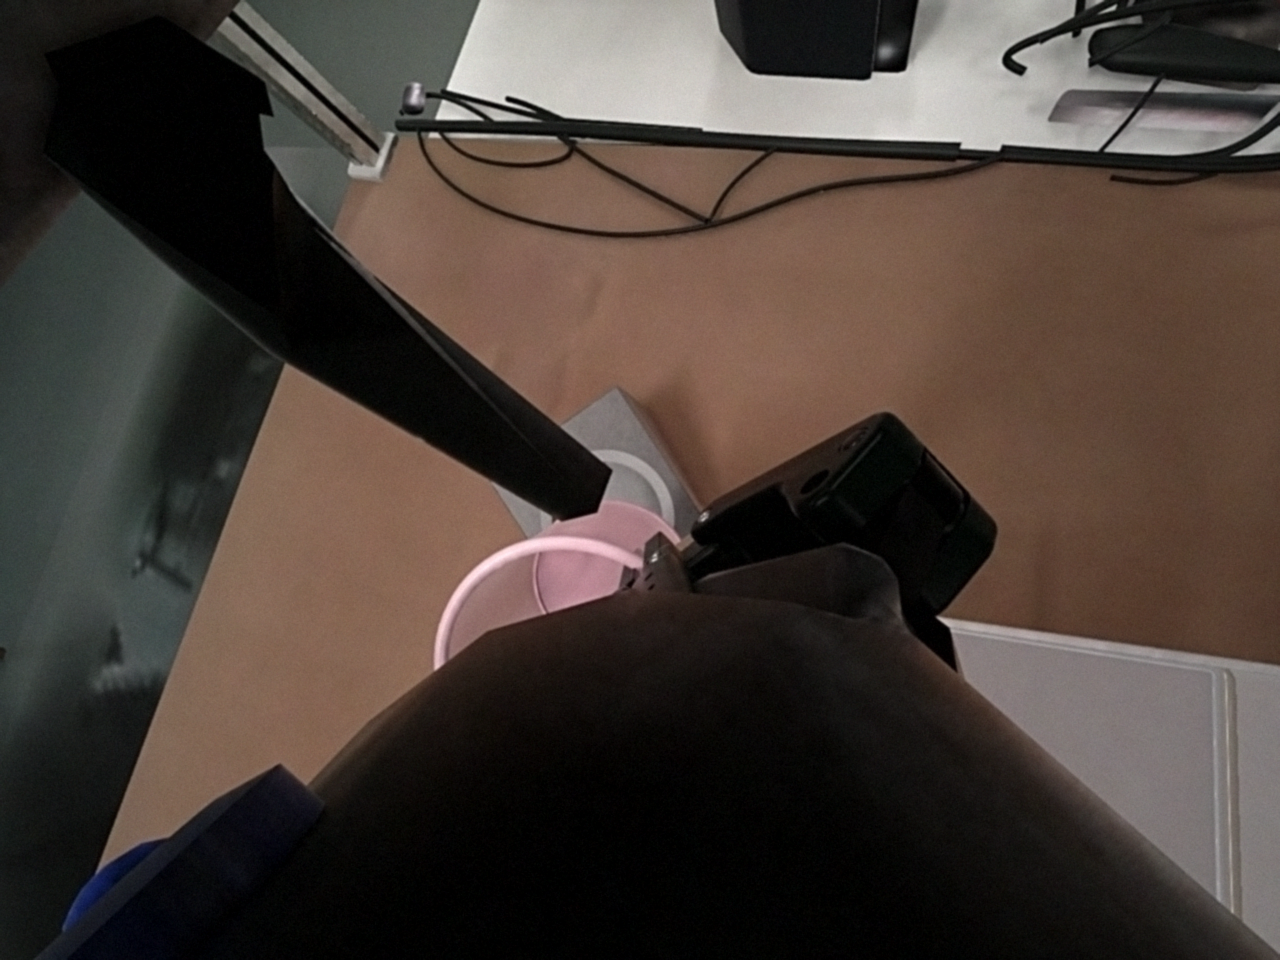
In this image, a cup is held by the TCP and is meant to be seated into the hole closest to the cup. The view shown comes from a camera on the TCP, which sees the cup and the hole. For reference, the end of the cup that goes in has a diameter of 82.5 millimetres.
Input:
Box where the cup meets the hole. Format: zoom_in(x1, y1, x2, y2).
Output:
zoom_in(480, 410, 820, 750)
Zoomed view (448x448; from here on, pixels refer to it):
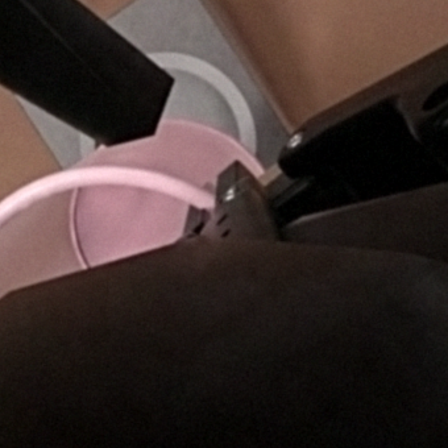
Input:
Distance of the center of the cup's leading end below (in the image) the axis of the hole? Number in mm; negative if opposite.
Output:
13.9
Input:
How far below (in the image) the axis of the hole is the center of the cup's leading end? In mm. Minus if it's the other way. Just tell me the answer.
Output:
13.9
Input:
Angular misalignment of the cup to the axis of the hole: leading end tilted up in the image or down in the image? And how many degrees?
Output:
up, 3 deg
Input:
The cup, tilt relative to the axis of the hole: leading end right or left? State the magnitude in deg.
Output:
left, 2 deg
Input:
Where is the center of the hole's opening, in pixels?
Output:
(166, 142)
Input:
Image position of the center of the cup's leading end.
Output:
(174, 220)
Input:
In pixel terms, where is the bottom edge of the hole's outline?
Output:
(166, 215)
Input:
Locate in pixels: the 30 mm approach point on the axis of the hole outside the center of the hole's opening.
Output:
(154, 151)
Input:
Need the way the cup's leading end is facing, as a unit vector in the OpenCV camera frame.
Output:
[0.09, -0.13, 0.99]
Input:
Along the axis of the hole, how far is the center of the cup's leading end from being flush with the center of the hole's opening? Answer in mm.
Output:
Unclear when looking along the axis: probably 99 to 136 mm. A look from the side would settle it.
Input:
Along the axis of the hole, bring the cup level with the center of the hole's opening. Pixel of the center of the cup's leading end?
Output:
(210, 167)
